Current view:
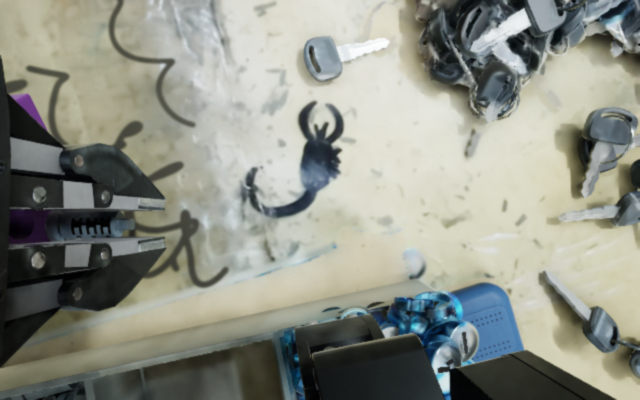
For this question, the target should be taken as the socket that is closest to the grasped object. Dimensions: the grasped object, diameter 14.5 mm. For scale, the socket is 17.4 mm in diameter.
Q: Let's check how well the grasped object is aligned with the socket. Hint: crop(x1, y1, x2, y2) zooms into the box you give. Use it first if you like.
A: crop(0, 120, 210, 330)
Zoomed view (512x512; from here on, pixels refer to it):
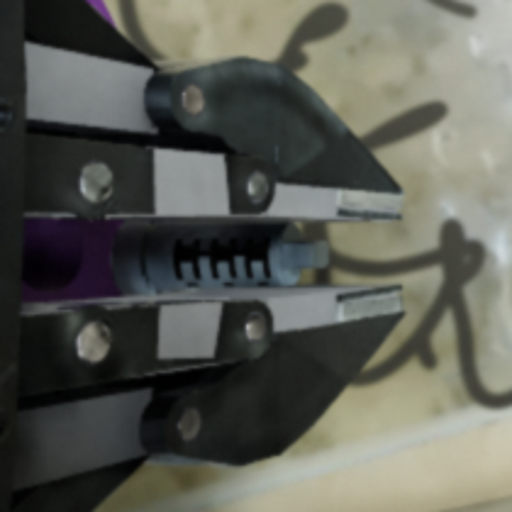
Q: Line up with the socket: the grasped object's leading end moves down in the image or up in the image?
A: up
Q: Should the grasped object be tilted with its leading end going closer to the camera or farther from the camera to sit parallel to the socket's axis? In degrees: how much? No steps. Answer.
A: 5° farther
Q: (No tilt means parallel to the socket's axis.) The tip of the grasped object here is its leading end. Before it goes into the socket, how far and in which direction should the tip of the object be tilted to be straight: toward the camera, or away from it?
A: 5° away from the camera
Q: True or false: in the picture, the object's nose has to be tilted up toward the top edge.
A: False
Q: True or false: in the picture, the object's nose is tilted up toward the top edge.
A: True
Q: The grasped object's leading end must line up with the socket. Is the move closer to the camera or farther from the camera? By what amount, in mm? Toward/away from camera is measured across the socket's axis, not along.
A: 3.6 mm closer
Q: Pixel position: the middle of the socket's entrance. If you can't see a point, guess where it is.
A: (46, 241)
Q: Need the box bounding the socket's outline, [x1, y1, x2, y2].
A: [5, 192, 83, 292]
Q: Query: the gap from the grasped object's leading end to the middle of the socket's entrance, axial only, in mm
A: 11.3
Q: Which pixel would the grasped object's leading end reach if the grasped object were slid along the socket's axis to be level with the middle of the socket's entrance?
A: (66, 264)
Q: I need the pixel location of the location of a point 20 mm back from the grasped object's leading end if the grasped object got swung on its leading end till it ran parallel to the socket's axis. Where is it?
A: (250, 242)
